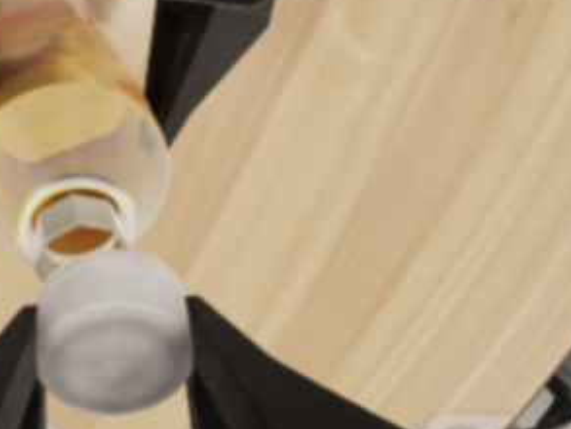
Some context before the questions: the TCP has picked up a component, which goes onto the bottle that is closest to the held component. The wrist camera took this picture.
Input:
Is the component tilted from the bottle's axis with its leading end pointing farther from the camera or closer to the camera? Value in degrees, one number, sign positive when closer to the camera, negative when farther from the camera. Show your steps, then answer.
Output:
If it were straight, the component would be seen about 41° from end-on
It's seen about 40° from end-on
Its back end leans 41 - 40 = 1° closer to the camera, so its leading end points farther from the camera
Final answer: -1
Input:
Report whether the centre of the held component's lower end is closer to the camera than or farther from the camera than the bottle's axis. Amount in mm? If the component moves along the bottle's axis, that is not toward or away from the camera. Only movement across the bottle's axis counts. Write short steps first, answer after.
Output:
Leading end at [111, 311], bottle at [84, 262]
Gap along the axis ≈ 24.7 mm
Pushed straight on, it lands at [94, 243]
Its miss has a component of 16.6 px closer to the camera
Scale that way ≈ 3.49 px/mm
Offset = 16.6 / 3.49 = 4.8 mm
Final answer: Closer, 4.8 mm
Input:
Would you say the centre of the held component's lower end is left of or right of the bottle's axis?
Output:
Right
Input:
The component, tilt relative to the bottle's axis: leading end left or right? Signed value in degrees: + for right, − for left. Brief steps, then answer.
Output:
Leading end at [111, 311]
10 mm back along its center line: [114, 345]
If it were straight, that would be at [120, 345]
The difference has a component of 6.3 px left
At about 5.44 px/mm, that's 6.3 / 5.44 = 1.2 mm
Its back end leans asin(1.2 / 10) = 7° that way, so its leading end points right
Final answer: 7
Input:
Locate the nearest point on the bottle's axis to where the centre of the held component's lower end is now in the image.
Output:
[99, 331]
